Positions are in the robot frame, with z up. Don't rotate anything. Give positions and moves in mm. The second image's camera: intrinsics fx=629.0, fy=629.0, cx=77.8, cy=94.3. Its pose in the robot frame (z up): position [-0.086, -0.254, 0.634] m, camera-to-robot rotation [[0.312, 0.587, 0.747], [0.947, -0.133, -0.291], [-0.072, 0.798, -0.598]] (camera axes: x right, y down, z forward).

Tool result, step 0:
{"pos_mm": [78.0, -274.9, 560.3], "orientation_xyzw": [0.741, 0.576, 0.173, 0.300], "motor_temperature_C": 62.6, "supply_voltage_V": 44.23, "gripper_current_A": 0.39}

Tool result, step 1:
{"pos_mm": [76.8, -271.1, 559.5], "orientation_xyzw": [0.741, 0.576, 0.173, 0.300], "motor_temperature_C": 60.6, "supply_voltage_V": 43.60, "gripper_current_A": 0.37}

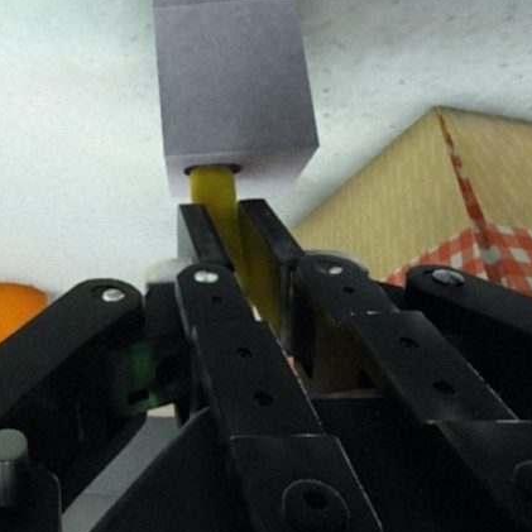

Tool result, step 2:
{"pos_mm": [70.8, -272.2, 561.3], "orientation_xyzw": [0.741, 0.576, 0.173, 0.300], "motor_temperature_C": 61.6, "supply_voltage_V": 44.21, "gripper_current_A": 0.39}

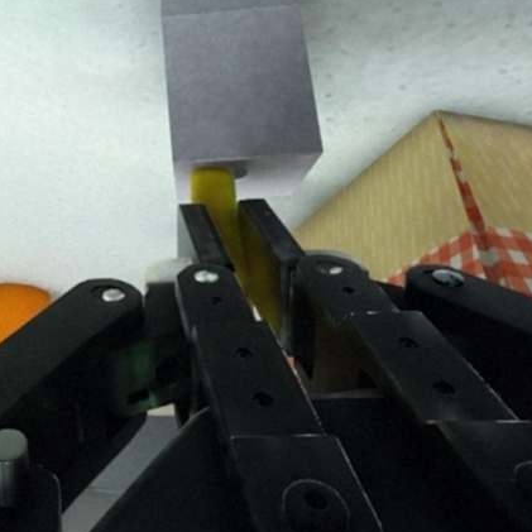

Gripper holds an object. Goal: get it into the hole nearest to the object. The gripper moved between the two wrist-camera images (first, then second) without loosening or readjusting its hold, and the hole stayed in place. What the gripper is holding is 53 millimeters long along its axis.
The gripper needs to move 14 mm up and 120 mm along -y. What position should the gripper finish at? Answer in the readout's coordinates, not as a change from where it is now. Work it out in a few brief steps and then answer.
Now at [70.8, -272.2, 561.3]
Move by [0.0, -120.0, 14.0]
x: 70.8 + 0.0 = 70.8
y: -272.2 - 120.0 = -392.2
z: 561.3 + 14.0 = 575.3
Answer: [70.8, -392.2, 575.3]
